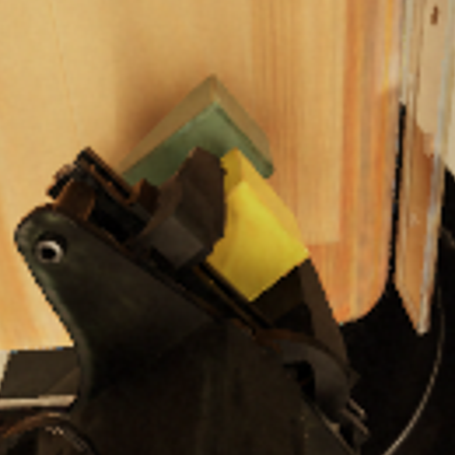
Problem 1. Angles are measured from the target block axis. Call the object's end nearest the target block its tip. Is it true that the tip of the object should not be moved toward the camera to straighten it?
No
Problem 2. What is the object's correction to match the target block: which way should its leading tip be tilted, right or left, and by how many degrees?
Right, 4 degrees
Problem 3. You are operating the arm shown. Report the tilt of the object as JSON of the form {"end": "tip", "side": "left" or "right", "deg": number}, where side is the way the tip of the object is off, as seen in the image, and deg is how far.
{"end": "tip", "side": "left", "deg": 4}
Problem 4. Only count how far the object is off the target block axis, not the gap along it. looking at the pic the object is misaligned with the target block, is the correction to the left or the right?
to the left
